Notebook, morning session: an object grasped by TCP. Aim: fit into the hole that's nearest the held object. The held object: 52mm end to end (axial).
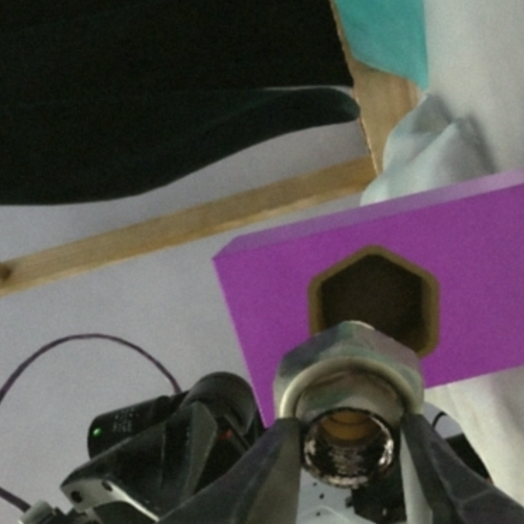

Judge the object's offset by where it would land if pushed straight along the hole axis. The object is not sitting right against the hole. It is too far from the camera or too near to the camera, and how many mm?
Too far from the camera, by 1.1 mm.

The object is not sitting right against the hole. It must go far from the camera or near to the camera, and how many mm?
Near to the camera, by 1.1 mm.

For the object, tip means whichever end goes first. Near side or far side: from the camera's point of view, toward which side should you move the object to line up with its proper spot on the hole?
Near side

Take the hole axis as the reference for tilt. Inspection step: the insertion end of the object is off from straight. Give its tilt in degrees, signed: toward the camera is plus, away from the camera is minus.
7.5°

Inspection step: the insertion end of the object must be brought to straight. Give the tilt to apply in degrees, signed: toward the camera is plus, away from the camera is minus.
-7.5°

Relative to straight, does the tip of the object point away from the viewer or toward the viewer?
toward

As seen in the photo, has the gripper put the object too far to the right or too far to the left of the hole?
It has put it too far to the left.

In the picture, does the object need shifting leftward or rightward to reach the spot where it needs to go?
It needs shifting rightward.
